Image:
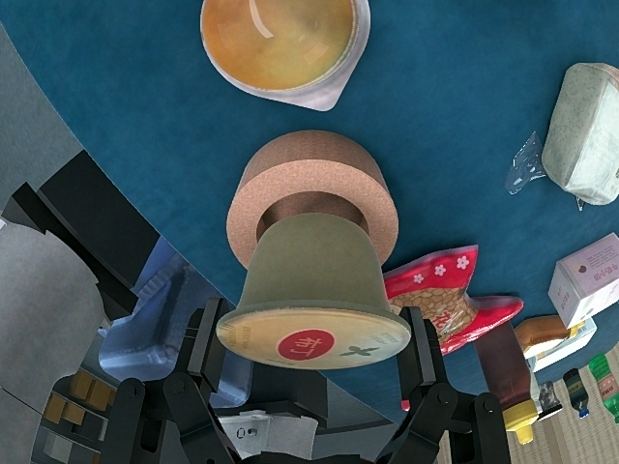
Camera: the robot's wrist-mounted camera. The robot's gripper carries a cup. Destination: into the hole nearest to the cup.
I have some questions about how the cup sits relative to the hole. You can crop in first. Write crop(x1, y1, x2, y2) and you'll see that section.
crop(220, 160, 500, 440)
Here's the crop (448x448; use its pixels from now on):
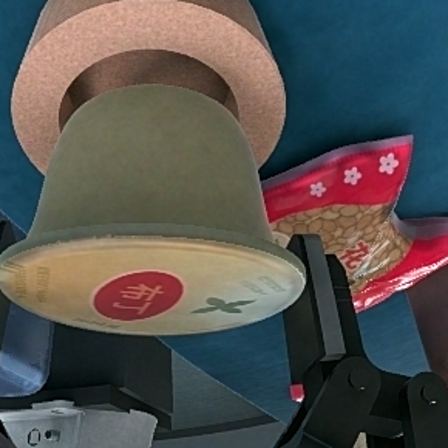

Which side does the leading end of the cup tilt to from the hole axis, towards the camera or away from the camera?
towards

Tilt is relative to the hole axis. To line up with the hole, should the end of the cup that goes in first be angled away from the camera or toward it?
away

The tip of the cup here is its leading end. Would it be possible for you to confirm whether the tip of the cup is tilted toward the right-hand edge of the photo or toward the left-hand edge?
It is tilted toward the right-hand edge.

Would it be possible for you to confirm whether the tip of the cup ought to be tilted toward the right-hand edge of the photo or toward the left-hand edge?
It ought to be tilted toward the left-hand edge.

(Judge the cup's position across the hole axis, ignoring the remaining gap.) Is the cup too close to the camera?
Yes.

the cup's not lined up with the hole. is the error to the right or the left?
to the right

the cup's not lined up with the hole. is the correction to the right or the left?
to the left

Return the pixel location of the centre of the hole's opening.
(148, 126)

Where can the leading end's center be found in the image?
(153, 141)

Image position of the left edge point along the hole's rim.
(59, 127)

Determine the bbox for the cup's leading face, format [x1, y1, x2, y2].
[66, 80, 241, 187]

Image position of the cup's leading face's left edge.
(66, 140)

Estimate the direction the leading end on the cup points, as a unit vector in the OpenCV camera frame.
[0.03, -0.77, 0.64]

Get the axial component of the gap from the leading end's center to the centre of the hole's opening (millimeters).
19

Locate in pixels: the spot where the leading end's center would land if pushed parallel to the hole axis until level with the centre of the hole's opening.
(152, 102)
